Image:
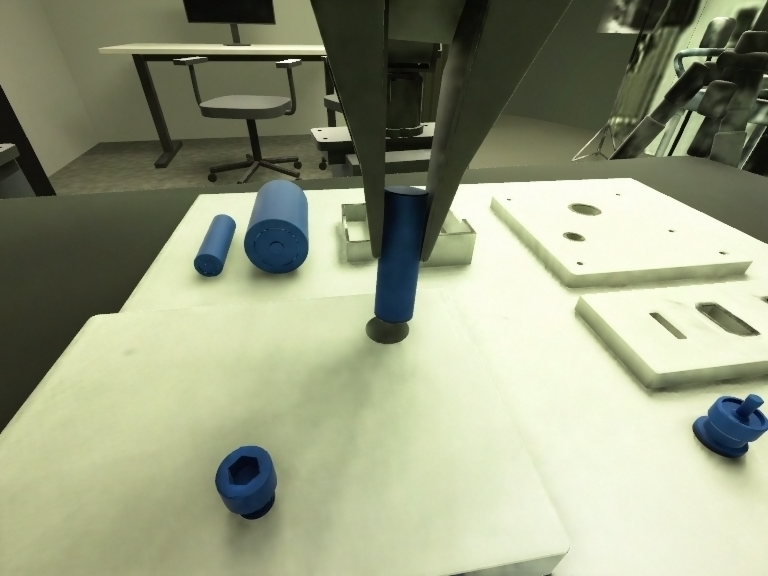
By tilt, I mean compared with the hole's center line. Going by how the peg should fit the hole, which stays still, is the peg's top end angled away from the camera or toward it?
The top end is angled 10 degrees away from the camera.
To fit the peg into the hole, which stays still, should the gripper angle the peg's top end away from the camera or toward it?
Angle the top end 10 degrees toward the camera.
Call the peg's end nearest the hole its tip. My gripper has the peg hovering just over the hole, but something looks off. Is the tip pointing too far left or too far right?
Too far left.
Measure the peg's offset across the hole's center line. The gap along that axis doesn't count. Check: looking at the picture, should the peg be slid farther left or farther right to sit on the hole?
Farther left
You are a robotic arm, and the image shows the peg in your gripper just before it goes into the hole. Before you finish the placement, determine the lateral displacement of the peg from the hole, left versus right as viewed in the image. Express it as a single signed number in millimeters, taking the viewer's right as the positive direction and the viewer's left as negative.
+2.3 mm
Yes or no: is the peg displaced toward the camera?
No
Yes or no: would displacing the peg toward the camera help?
Yes
